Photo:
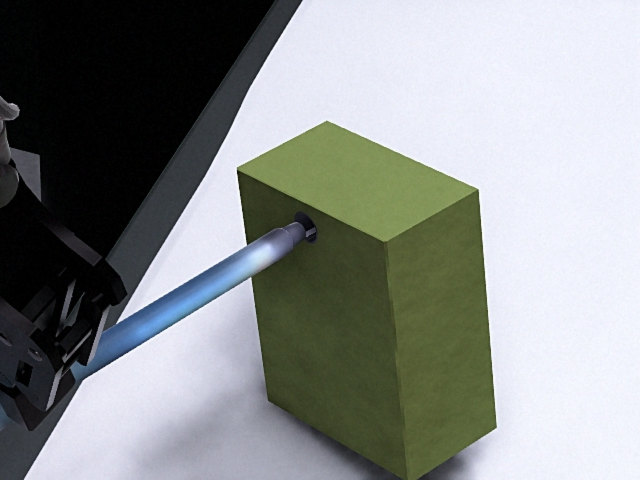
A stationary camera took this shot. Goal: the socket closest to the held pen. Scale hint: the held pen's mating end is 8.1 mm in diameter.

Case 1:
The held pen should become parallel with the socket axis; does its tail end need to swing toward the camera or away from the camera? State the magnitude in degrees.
Away, 7°

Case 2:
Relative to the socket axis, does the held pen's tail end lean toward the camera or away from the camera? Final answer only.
Toward
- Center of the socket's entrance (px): (306, 227)
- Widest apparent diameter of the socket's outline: 31 px
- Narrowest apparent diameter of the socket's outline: 16 px
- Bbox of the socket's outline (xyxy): [295, 213, 316, 241]
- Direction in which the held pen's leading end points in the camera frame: [0.66, -0.41, 0.63]
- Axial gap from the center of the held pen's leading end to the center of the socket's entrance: 2 mm
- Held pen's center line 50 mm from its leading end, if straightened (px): (161, 306)
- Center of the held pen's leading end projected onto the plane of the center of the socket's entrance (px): (304, 227)
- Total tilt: 7°
